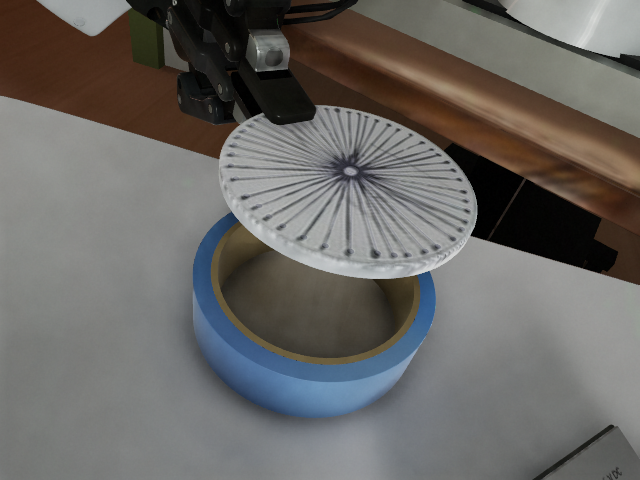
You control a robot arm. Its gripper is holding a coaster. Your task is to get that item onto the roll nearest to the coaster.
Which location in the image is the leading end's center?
(347, 185)
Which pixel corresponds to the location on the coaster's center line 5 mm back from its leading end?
(350, 175)
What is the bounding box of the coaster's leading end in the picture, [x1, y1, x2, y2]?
[219, 118, 469, 281]
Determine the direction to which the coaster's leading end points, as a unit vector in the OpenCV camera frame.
[-0.19, 0.71, 0.68]
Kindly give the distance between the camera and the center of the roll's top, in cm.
18.3 cm
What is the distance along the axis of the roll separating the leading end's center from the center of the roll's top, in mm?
23 mm
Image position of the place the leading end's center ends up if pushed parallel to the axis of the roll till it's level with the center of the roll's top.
(336, 225)
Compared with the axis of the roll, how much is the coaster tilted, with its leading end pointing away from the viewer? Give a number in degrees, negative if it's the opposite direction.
-1
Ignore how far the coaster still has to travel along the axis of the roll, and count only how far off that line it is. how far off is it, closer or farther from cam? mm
farther, 29 mm
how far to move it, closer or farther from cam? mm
closer, 29 mm
